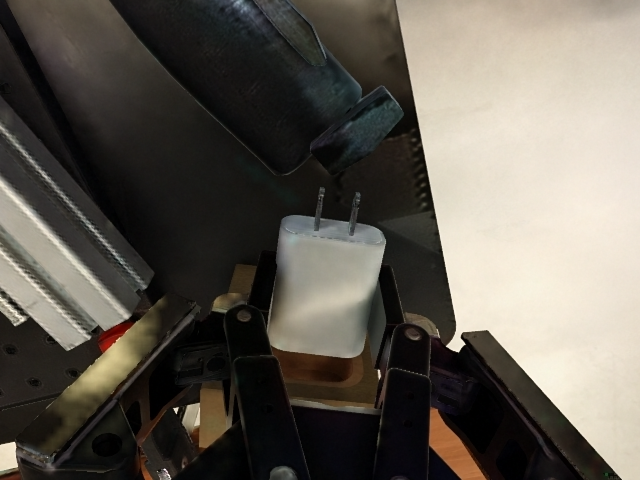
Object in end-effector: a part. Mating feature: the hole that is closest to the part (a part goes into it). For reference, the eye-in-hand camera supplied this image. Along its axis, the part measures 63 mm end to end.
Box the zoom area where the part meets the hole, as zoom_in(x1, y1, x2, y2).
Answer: zoom_in(190, 110, 560, 480)
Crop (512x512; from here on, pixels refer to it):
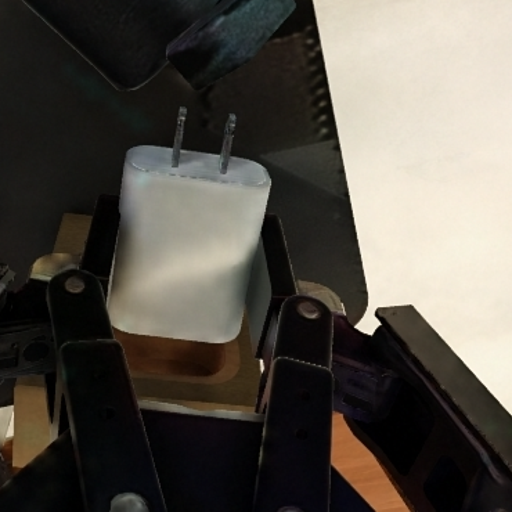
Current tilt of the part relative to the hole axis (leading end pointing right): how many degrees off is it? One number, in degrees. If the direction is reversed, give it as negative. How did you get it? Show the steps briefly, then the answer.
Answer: Leading end at (172, 316)
50 mm back along its center line: (199, 155)
If it were straight, that would be at (196, 163)
The difference has a component of 2.3 px right
At about 3.84 px/mm, that's 2.3 / 3.84 = 0.6 mm
Its rear end leans asin(0.6 / 50) = 1° that way, so its leading end points left
Answer: -1
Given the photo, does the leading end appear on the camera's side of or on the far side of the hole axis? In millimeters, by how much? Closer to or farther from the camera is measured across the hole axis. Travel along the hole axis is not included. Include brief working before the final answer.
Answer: Leading end at (172, 316), hole at (160, 344)
Gap along the axis ≈ 14.4 mm
Pushed straight in, it lands at (166, 354)
Its miss has a component of 8.9 px towards the camera
Scale that way ≈ 2.25 px/mm
Offset = 8.9 / 2.25 = 4.0 mm
Answer: 4.0 mm to the camera's side
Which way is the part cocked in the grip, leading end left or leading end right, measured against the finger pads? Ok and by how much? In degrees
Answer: 0 degrees
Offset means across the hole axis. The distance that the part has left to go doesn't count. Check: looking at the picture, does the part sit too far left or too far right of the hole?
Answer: Too far right
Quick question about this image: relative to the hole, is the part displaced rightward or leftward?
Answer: It's displaced rightward.
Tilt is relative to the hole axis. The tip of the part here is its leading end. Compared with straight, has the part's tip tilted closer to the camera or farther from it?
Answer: Closer to the camera.
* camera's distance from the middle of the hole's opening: 22.0 cm
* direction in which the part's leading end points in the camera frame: [-0.15, 0.92, 0.36]
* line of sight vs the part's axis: 58 degrees
